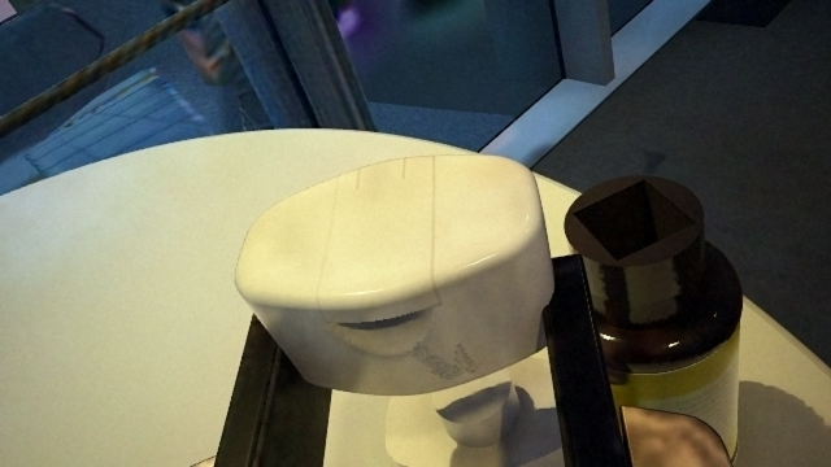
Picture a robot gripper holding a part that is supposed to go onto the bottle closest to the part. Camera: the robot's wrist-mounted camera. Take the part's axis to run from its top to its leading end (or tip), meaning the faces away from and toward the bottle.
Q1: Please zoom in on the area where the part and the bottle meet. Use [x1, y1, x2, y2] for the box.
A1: [230, 37, 660, 467]
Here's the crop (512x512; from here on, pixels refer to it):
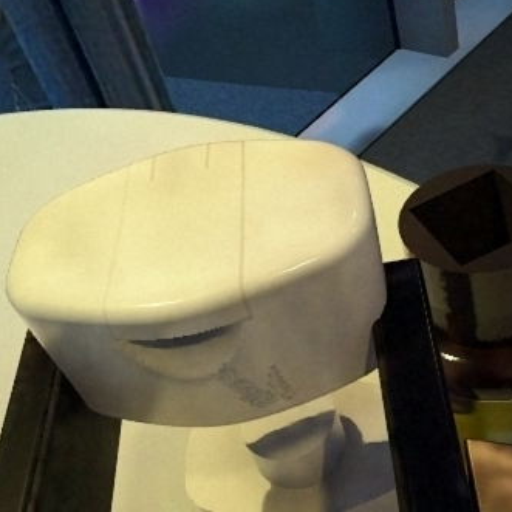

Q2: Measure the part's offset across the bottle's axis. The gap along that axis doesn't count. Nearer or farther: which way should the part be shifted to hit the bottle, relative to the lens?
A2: Farther

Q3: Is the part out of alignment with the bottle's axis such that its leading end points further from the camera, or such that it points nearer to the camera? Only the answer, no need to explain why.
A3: Further

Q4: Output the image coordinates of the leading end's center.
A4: (229, 333)

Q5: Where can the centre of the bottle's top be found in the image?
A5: (285, 415)

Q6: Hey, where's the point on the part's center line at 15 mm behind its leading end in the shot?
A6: (198, 263)

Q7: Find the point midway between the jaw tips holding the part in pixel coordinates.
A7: (231, 325)

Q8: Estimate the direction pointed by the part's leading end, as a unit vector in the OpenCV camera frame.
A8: [0.28, 0.70, 0.66]

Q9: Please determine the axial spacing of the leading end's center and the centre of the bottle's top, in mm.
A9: 35.5

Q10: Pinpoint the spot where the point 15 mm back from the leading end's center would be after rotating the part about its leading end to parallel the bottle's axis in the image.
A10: (196, 261)

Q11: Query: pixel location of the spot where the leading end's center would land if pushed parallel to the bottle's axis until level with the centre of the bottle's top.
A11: (290, 464)
